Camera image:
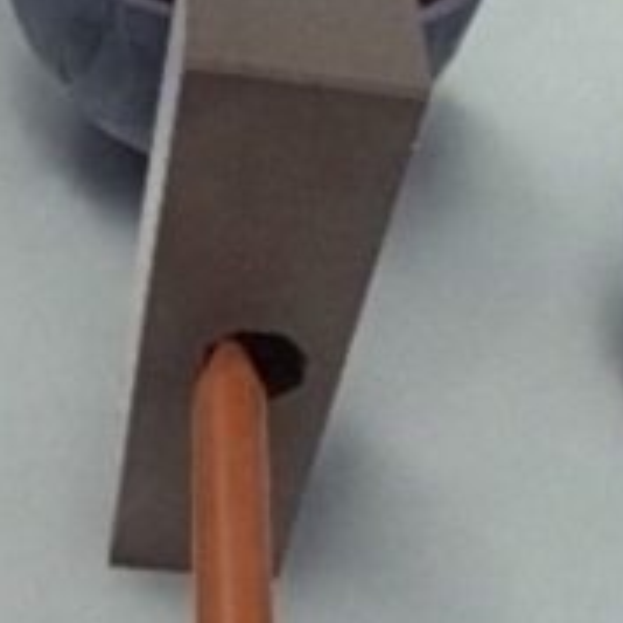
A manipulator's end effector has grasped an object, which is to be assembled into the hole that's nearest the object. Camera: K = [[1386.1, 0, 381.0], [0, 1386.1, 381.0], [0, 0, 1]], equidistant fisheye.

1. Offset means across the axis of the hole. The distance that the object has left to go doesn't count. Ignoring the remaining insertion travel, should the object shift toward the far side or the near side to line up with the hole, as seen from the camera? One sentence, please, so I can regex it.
It should shift toward the far side.

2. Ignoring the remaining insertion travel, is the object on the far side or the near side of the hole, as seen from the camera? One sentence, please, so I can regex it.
It is on the near side.

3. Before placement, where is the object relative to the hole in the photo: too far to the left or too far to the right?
It's too far to the left.

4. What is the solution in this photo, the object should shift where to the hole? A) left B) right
B
